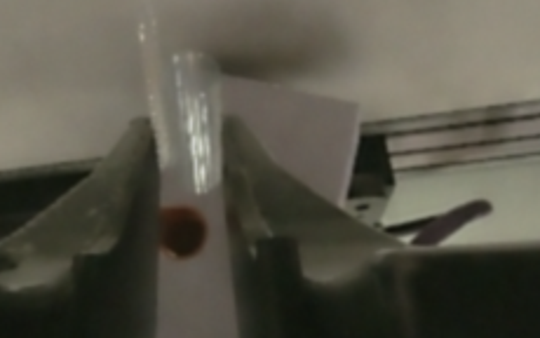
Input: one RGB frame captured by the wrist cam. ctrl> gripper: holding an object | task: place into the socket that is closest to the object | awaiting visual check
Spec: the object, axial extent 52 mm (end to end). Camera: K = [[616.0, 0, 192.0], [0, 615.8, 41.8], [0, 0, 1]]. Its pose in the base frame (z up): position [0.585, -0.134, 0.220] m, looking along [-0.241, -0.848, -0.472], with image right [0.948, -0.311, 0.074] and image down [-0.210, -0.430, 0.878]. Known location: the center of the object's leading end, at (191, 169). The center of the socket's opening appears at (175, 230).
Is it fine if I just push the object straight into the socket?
Not yet. Tilt the object's back end 9° left and 16° down in the image, pivoting on its leading end. Shift the object 11.7 mm left and 8.0 mm down in the image. Then push it straight in.
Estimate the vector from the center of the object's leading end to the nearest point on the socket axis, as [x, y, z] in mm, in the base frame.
[-12.2, 1.1, 7.0]
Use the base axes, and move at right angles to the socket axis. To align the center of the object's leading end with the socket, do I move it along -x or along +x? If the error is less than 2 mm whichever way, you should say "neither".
-x
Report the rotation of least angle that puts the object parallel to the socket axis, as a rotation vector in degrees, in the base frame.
[15, -1, 11]
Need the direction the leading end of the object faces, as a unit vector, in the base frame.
[-0.27, -0.93, 0.26]
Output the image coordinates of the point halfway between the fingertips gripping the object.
(187, 116)
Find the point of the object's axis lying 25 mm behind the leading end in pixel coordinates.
(185, 105)
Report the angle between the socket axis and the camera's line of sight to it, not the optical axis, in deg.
18
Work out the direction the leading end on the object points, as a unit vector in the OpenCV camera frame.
[0.05, 0.68, 0.73]
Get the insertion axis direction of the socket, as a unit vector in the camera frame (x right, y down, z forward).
[0.22, 0.45, 0.87]
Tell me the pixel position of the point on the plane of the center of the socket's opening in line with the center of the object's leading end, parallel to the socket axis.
(216, 199)
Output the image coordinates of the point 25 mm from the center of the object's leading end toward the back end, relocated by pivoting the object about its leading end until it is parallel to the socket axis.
(163, 136)
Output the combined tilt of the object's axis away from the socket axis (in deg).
19
